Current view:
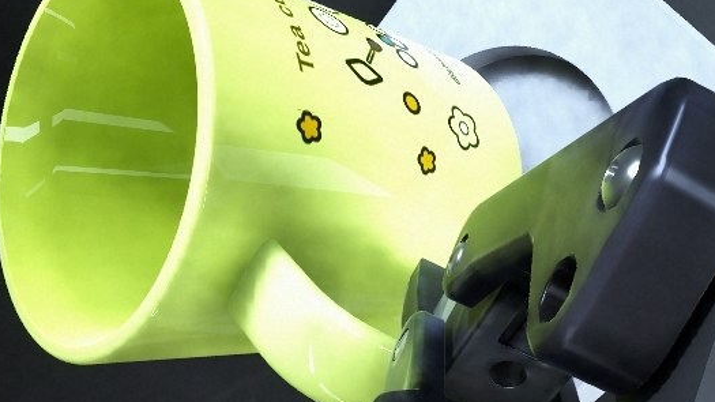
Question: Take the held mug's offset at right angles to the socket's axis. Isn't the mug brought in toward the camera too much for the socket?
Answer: No
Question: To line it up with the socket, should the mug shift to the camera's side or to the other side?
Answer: the camera's side
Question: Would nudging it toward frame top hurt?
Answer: No
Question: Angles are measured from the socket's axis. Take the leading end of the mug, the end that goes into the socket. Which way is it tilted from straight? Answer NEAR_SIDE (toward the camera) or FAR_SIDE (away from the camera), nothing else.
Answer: NEAR_SIDE
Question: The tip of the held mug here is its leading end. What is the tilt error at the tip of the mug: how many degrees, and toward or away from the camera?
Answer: 4° toward the camera
